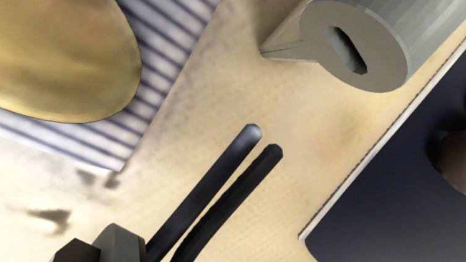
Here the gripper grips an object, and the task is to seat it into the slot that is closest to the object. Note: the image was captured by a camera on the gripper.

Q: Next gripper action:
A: Tilt the object's back end 4° farther from the camera, pivoting on its leading end. Shift the object 2 mm farther from the camera. Then slide it straight in.
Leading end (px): [269, 136]
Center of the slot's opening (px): [346, 51]
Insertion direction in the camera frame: [0.67, -0.74, -0.05]
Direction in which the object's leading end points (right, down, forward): [0.66, -0.75, 0.02]
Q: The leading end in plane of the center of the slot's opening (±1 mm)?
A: No
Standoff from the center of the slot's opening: 26 mm
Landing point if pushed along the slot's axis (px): [351, 47]
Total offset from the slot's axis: 2 mm
